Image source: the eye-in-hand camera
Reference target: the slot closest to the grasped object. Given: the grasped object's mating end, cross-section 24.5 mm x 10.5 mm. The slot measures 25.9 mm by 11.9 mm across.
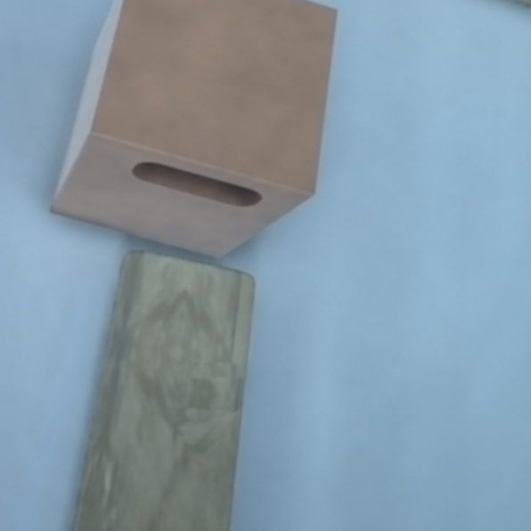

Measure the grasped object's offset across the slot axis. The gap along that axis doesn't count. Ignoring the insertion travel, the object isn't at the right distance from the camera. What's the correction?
Move it farther from the camera.
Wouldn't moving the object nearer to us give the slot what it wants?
No
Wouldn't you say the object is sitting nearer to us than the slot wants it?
Yes
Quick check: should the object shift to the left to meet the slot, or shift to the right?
It should shift to the left.
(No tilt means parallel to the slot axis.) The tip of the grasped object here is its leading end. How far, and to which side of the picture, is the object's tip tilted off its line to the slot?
2° to the left
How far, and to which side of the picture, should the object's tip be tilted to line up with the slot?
2° to the right
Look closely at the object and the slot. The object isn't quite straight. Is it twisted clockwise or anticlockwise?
anticlockwise
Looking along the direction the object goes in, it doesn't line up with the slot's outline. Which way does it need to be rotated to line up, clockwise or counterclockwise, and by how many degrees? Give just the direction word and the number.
clockwise 6
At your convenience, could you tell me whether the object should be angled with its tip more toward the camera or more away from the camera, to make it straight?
Toward
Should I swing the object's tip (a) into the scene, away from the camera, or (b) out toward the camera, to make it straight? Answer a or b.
b
